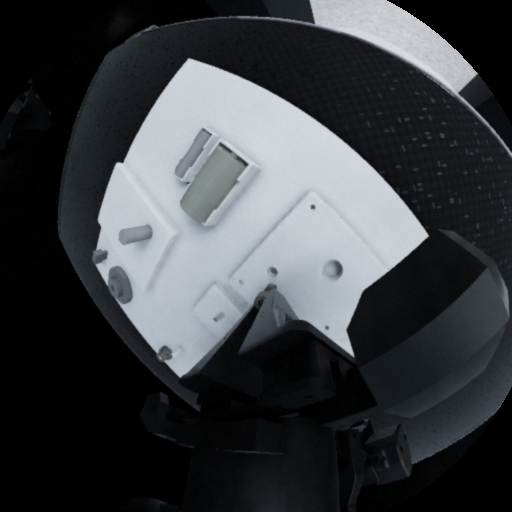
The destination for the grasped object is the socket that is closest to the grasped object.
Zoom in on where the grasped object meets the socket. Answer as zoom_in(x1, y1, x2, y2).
zoom_in(240, 220, 340, 320)
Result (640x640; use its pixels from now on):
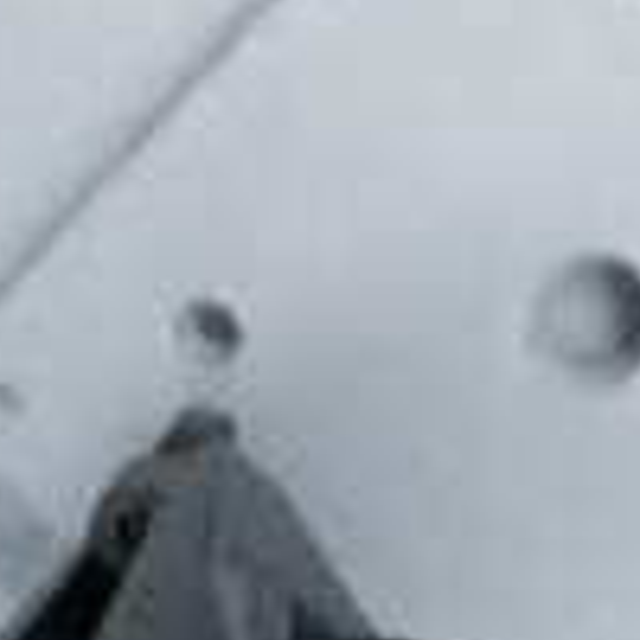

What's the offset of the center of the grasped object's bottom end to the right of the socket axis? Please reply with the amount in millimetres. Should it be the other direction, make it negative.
2.8

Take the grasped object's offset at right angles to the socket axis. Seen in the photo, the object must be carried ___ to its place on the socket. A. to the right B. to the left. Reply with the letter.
B

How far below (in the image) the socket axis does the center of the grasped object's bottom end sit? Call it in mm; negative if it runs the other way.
9.4

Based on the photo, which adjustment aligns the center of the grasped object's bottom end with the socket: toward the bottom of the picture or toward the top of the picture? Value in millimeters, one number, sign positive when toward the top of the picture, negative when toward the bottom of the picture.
9.4

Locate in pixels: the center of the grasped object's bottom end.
(204, 431)

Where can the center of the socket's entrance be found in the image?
(206, 335)

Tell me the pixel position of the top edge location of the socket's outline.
(207, 302)

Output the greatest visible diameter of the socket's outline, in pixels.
68

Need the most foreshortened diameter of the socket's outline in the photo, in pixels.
62

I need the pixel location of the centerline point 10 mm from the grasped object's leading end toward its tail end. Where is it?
(186, 465)

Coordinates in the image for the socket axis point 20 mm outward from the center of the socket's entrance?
(158, 386)

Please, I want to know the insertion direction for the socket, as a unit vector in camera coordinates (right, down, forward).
[0.35, -0.23, 0.91]

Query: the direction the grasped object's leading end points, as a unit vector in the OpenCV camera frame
[0.29, -0.26, 0.92]

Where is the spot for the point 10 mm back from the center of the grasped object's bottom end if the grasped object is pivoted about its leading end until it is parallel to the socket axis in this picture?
(180, 462)

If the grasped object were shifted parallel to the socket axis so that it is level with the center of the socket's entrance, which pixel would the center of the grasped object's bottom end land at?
(224, 404)

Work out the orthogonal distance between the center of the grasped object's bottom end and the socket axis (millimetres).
9.8
